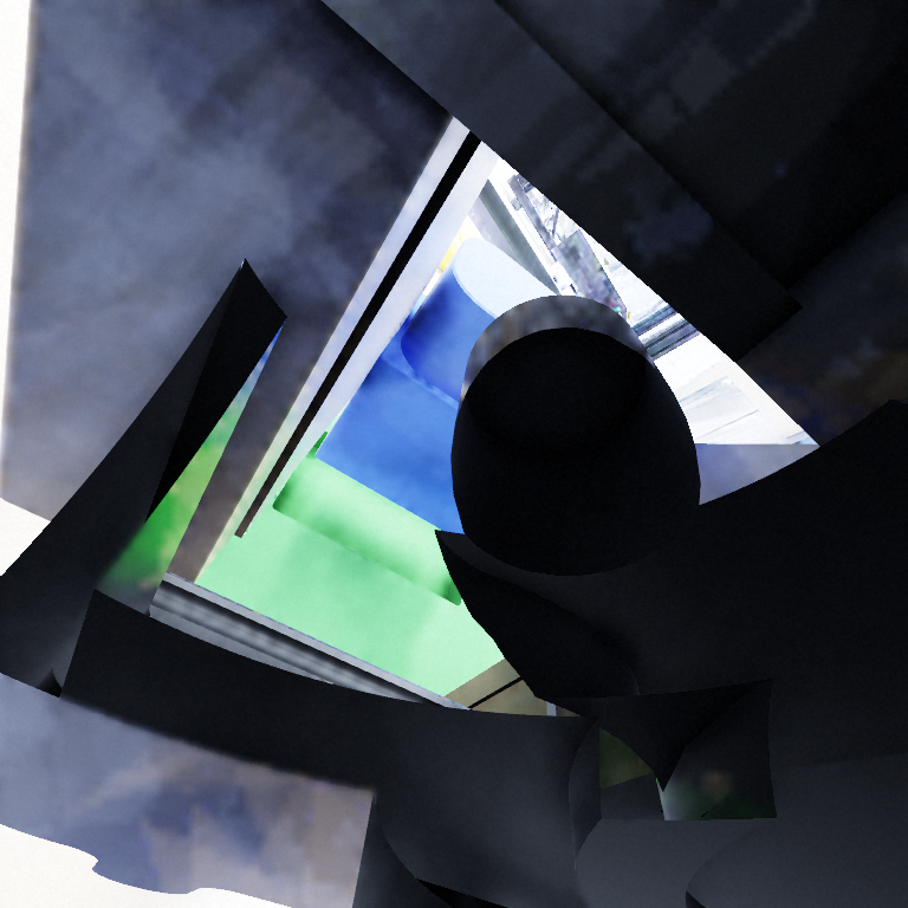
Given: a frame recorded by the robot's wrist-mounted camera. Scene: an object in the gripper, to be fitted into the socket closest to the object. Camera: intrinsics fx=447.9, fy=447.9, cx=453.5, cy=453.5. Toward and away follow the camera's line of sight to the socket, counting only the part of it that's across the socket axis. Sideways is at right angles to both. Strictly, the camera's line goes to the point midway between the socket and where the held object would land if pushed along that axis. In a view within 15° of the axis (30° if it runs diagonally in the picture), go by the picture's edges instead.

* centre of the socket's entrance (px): (389, 515)
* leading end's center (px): (432, 476)
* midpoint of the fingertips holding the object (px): (495, 392)
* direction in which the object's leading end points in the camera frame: [-0.55, 0.53, 0.65]
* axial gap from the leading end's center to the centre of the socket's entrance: 25.8 mm
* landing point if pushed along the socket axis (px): (392, 512)

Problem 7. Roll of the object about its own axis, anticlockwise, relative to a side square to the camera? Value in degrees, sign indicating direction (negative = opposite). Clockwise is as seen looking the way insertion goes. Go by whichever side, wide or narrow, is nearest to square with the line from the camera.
20.4

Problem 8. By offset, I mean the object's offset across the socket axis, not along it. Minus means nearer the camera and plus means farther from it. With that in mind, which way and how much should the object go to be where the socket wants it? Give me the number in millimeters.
-1.8 mm

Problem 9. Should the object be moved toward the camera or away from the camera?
toward the camera

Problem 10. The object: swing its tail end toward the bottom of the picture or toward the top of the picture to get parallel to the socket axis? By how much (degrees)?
0.8 degrees down
